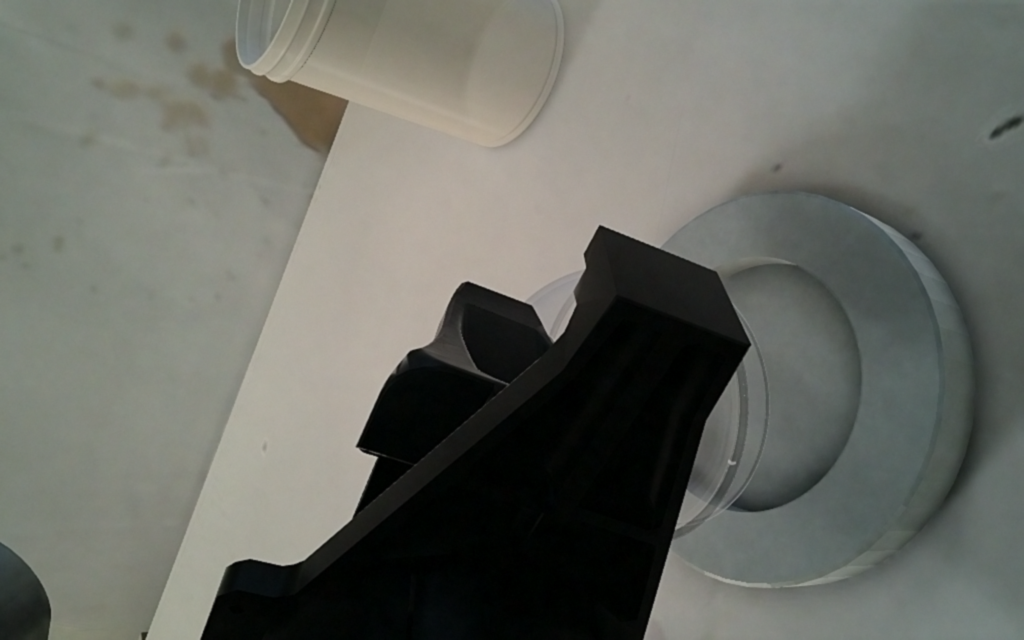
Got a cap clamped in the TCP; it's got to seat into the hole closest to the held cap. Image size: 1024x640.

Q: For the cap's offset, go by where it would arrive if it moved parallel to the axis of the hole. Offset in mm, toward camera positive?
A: -7.1 mm

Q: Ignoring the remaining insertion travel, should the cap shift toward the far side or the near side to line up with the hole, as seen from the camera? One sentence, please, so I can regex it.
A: It should shift toward the near side.

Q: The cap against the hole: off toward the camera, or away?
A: away

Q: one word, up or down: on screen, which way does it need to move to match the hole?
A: up

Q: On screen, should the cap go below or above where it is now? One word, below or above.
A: above

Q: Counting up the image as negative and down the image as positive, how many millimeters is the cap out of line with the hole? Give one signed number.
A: +9.7 mm

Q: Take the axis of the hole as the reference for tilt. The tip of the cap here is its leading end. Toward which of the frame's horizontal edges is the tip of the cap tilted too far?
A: Toward the top edge
